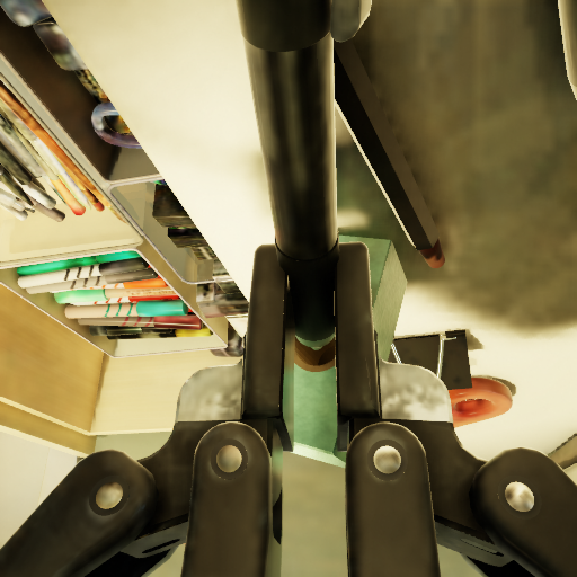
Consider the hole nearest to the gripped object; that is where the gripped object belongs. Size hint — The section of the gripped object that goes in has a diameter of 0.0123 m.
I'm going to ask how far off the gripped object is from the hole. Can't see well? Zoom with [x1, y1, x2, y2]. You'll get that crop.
[180, 250, 370, 440]
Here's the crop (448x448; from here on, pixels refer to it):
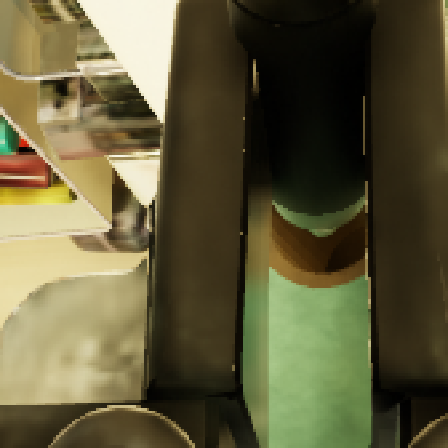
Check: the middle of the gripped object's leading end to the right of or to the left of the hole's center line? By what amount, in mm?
right, 0.3 mm
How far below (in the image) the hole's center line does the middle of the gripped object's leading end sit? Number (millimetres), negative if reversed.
+2.5
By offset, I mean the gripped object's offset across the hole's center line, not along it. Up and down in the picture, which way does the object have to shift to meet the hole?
Up
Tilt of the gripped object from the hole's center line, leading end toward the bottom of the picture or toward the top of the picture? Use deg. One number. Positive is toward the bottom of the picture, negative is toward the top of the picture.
+7
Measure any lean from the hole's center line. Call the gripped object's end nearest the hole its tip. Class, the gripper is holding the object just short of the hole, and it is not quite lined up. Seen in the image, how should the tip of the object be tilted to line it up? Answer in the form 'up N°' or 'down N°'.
up 7°
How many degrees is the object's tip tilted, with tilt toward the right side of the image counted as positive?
-15°
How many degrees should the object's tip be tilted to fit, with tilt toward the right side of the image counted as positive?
15°
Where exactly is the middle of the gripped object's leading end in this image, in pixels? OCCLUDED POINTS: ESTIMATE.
[323, 227]
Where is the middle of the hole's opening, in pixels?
[326, 214]
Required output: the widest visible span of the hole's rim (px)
122 px
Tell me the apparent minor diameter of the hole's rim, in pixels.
109 px
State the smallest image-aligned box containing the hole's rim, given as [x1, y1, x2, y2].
[269, 158, 386, 273]
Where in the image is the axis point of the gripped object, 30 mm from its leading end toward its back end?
[308, 66]
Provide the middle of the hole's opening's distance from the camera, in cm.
14.5 cm
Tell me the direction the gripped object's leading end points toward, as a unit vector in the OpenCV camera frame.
[0.09, 0.56, 0.82]
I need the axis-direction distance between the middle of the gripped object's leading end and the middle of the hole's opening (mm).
2.7 mm
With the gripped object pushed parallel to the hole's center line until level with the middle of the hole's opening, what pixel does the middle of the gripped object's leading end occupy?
[330, 235]
